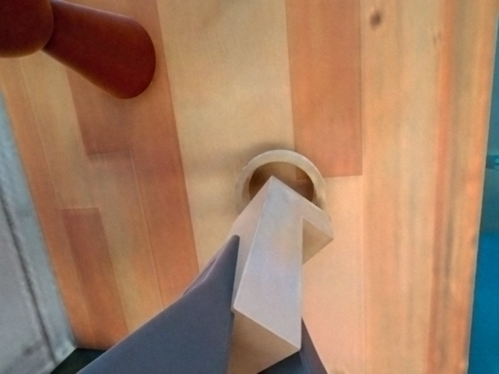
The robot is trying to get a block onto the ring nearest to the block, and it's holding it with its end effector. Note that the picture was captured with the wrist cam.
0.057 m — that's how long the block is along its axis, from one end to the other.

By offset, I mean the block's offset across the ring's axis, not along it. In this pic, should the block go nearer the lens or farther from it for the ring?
Nearer

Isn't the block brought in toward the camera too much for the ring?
No

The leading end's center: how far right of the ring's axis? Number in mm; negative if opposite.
3

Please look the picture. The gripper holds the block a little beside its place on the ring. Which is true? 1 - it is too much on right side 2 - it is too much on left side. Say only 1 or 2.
1

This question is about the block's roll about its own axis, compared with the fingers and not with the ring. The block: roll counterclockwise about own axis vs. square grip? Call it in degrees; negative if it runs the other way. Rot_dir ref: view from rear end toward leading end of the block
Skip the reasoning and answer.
6.5

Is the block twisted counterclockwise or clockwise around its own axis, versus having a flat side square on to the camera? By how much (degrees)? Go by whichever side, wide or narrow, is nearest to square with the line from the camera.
28.7 deg clockwise

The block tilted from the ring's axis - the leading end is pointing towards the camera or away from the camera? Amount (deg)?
15.0 deg towards

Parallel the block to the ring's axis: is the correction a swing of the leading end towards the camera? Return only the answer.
No

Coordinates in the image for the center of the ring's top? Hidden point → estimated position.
(278, 198)

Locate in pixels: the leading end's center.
(279, 218)

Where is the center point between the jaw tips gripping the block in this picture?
(248, 267)

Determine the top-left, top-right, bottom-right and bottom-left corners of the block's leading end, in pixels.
(272, 174), (330, 215), (285, 256), (233, 221)

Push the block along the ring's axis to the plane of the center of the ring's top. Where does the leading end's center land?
(280, 214)
